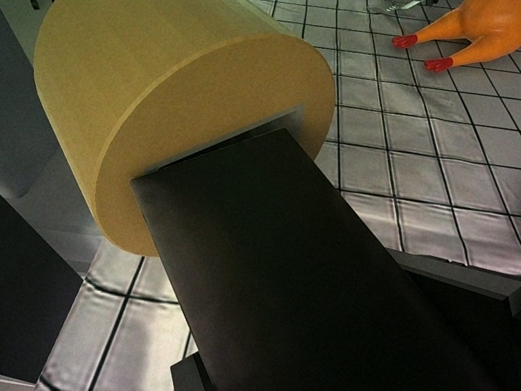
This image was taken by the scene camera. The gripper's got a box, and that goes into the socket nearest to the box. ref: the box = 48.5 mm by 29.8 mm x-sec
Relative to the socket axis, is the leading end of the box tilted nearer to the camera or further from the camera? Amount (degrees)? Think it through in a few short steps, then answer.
Leading end at (216, 181)
50 mm back along its center line: (302, 325)
If it were straight, that would be at (318, 314)
The difference has a component of 0.9 px nearer to the camera
At about 0.53 px/mm, that's 0.9 / 0.53 = 1.7 mm
Its back end leans asin(1.7 / 50) = 2° that way, so its leading end points further from the camera
=> further, 2°

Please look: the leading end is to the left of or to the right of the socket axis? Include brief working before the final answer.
Leading end at (216, 181), socket at (234, 170)
Gap along the axis ≈ 3.0 mm
Pushed straight in, it lands at (211, 175)
Its miss has a component of 21.0 px to the left
Scale that way ≈ 3.01 px/mm
Offset = 21.0 / 3.01 = 7.0 mm
=> left

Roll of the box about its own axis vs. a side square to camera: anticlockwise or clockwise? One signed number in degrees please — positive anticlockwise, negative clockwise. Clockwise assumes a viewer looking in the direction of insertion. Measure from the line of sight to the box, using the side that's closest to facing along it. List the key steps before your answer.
Across its leading end, its midline runs from (141, 210) to (281, 156)
Square to the camera, that would run from (149, 220) to (280, 144)
So it's rolled about 15° clockwise
=> -15

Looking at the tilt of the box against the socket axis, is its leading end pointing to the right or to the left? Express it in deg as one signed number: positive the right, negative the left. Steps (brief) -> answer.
Leading end at (216, 181)
50 mm back along its center line: (302, 325)
If it were straight, that would be at (318, 314)
The difference has a component of 19.4 px to the left
At about 4.1 px/mm, that's 19.4 / 4.1 = 4.7 mm
Its back end leans asin(4.7 / 50) = 5° that way, so its leading end points to the right
=> 5

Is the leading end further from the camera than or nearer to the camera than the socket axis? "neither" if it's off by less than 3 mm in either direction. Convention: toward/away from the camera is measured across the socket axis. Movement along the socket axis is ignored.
nearer

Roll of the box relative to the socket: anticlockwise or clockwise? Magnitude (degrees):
anticlockwise, 1°

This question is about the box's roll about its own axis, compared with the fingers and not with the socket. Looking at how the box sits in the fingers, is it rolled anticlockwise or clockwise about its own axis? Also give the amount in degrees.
anticlockwise, 1°
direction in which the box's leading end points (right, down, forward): [-0.48, -0.72, 0.50]
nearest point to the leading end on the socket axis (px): (239, 175)
